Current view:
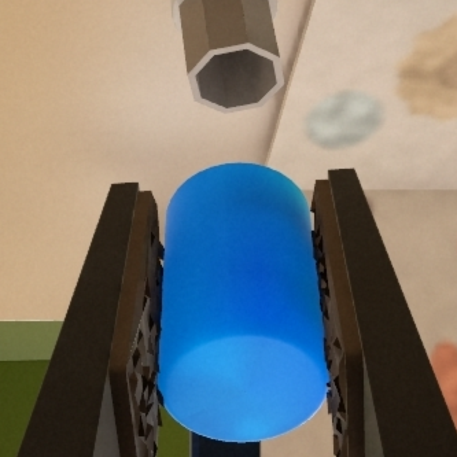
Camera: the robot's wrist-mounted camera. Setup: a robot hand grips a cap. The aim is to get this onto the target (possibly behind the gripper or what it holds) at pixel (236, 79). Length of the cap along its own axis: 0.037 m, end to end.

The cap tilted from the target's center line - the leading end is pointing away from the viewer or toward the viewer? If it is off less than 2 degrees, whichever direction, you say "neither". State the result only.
away

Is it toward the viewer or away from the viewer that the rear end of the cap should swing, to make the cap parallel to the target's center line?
away

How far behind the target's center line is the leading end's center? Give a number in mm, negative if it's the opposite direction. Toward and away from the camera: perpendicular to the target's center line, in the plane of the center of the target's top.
-3.0

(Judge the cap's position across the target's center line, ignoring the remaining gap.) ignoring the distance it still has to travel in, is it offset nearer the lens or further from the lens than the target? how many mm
nearer the lens, 3.0 mm

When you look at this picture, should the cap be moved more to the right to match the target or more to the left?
right

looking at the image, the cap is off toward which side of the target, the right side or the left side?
the left side

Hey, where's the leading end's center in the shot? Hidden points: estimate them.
(238, 219)

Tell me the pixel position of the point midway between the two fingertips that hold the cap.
(238, 253)

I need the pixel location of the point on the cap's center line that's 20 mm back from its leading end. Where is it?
(241, 303)

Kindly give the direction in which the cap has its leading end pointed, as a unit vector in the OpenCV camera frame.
[-0.05, -0.60, 0.80]

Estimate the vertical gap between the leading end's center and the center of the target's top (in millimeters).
34.9

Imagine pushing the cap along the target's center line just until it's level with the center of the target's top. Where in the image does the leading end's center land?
(216, 71)
